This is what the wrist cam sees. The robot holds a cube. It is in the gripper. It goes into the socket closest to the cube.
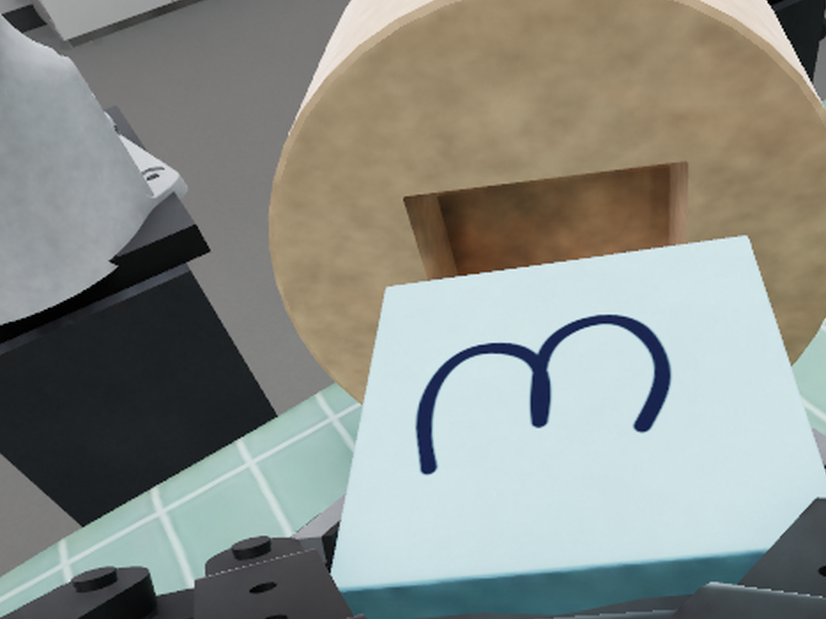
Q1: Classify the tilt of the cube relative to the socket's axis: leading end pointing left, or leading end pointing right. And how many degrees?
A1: Left, 1°

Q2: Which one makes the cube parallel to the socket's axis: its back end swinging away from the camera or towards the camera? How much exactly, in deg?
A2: 0°

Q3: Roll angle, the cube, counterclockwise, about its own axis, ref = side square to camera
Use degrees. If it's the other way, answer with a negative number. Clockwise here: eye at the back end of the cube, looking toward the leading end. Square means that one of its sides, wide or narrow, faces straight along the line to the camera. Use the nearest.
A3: 4

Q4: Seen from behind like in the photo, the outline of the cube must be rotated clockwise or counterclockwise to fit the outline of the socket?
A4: clockwise

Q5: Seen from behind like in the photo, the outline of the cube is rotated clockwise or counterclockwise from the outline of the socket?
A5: counterclockwise

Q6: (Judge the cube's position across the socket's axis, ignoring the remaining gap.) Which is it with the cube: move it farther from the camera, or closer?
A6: Move it farther from the camera, 11.0 mm.

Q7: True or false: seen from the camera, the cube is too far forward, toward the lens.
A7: True

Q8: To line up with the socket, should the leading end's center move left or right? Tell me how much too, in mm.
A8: Left, 4.9 mm

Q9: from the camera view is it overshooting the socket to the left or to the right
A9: to the right
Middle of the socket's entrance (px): (558, 296)
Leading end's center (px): (582, 389)
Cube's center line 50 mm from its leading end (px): (595, 587)
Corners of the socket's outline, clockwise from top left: (402, 196), (688, 160), (682, 374), (463, 395)
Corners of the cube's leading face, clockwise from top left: (384, 285), (748, 233), (730, 467), (470, 494)
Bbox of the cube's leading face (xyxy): [384, 233, 748, 494]
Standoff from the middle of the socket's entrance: 47.1 mm
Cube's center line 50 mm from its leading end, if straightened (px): (593, 586)
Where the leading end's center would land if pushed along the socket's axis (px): (575, 262)
